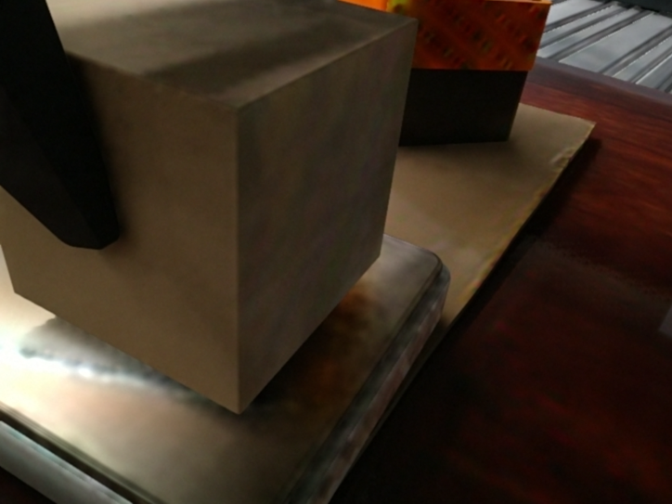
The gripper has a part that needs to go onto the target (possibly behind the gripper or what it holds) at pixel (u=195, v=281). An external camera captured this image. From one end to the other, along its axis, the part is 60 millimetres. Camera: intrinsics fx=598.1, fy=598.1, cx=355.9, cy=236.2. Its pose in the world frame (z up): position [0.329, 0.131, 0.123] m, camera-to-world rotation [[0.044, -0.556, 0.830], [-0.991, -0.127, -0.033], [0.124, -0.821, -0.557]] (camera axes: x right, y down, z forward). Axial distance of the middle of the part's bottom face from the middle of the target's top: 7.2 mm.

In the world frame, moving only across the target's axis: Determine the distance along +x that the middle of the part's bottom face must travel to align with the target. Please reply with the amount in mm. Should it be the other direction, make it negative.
+4.8
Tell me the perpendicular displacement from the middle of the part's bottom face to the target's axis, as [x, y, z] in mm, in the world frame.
[4.8, 5.6, 0.0]
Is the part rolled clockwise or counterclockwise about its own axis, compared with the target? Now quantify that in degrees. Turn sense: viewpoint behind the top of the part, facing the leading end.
clockwise, 1°
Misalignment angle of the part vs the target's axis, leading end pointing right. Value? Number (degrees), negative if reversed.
+1
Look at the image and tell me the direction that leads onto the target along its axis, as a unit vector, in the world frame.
[0.00, 0.00, -1.00]
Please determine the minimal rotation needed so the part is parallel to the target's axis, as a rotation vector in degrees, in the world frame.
[1, 1, 0]
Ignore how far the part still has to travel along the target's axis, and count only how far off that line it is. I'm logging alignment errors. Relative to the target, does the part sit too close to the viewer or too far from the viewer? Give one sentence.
It sits too close to the viewer.
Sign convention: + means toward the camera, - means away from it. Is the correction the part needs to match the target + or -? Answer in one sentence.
The correction is -.
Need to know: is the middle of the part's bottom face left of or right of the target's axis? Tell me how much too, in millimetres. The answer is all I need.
right, 4.2 mm
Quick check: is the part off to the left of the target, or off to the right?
It's off to the right.
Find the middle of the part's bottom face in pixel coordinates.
(213, 273)
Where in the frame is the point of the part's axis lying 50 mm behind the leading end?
(206, 65)
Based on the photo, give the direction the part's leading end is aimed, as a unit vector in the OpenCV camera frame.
[-0.11, 0.81, 0.57]
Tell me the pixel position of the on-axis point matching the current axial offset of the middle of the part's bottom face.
(194, 258)
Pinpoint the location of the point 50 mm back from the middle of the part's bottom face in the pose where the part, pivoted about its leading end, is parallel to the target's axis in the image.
(210, 64)
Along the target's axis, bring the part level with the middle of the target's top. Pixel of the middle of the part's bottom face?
(213, 296)
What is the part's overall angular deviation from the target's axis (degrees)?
1°
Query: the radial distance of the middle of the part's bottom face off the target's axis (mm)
7.4 mm
